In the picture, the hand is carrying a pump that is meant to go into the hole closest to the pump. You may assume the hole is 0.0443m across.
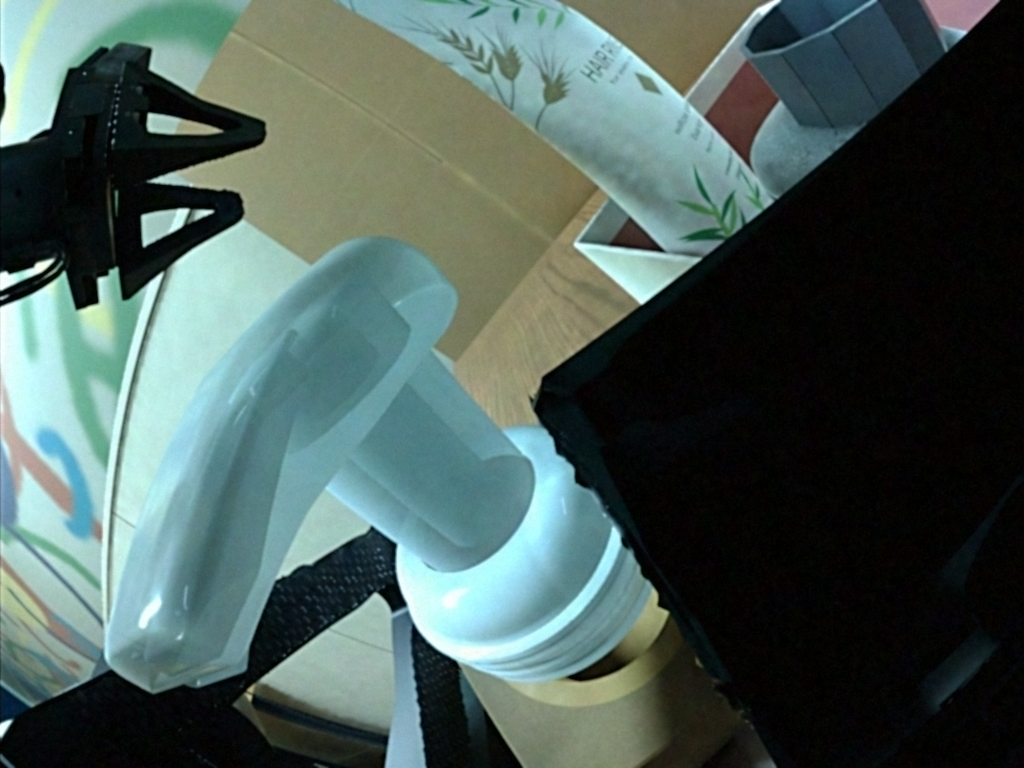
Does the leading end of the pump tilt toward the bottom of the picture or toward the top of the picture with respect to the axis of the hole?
down
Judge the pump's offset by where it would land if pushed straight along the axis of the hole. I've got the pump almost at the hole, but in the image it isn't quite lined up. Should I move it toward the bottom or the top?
top
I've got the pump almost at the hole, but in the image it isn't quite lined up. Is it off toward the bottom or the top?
bottom
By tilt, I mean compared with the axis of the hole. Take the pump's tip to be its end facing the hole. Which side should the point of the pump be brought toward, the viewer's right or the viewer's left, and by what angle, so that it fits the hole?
The viewer's left, 7°
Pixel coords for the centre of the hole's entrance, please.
[576, 587]
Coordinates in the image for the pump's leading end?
[545, 568]
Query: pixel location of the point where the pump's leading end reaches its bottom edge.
[536, 683]
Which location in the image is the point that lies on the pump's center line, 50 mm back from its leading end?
[333, 377]
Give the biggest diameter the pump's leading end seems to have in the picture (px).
235 px
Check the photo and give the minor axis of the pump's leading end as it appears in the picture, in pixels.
180 px
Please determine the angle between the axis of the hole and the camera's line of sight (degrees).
24 deg
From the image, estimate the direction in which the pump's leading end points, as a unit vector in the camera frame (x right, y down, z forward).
[0.55, 0.68, 0.49]
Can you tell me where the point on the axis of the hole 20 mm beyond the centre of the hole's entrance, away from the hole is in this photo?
[541, 564]
